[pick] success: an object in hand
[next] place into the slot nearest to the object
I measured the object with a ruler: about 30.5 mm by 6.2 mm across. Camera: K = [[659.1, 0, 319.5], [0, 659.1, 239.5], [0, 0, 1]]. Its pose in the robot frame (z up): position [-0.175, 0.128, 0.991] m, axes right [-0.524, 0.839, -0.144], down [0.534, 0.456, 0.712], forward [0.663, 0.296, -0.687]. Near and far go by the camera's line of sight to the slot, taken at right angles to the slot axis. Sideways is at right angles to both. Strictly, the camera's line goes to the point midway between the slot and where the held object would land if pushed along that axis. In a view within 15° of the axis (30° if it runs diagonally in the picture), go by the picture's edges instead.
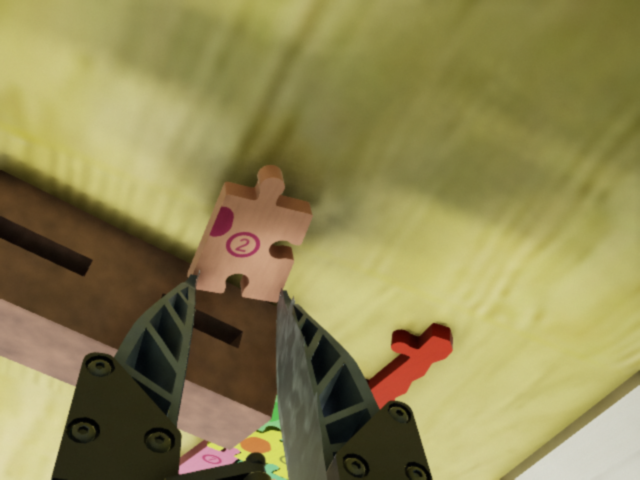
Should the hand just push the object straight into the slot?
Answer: No. Tilt the object's rear end 13 degrees right and 7 degrees closer to the camera, pivoting on its leading end. Twist it 14 degrees clockwise, as seen from its rear end. Shift the object 0.7 mm left. Then push it straight in.
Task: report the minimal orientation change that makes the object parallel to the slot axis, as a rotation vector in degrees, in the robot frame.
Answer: [0, 11, -10]
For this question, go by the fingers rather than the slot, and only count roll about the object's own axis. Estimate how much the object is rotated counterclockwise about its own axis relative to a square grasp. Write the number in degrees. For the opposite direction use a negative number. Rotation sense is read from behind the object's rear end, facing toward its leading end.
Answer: 7
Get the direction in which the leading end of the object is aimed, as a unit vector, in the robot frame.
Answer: [0.97, 0.17, 0.18]
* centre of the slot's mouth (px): [200, 321]
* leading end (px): [232, 288]
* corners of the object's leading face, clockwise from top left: [186, 274], [275, 289], [277, 303], [187, 288]
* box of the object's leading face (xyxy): [186, 274, 277, 303]
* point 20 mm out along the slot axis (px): [225, 293]
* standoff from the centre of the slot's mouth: 24.1 mm
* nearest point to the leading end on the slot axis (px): [230, 287]
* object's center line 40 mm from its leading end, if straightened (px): [293, 221]
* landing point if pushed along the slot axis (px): [202, 322]
